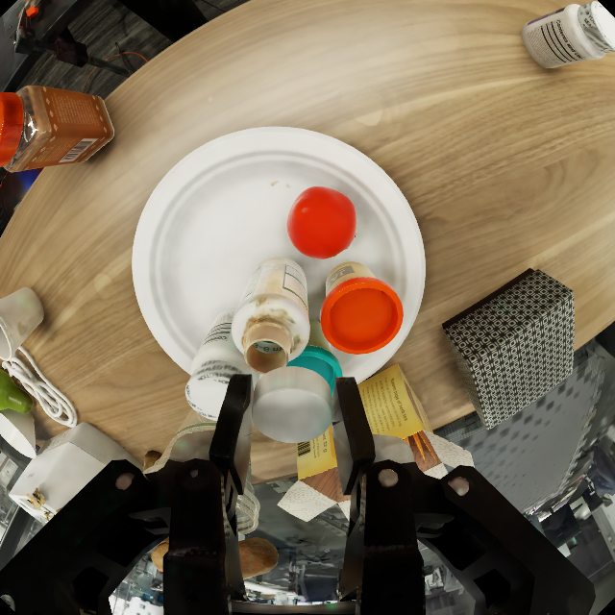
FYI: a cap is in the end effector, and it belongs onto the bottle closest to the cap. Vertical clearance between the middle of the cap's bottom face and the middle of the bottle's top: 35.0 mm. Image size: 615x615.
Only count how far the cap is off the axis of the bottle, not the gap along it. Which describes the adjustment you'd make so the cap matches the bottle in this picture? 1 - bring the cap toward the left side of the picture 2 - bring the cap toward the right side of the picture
1
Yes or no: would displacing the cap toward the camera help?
No
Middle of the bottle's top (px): [266, 357]
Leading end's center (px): [292, 395]
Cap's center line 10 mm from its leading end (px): [291, 416]
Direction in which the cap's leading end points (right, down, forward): [-0.02, -0.43, 0.90]
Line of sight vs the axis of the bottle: 38 degrees
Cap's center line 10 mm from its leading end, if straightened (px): [291, 417]
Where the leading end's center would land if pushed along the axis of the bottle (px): [294, 341]
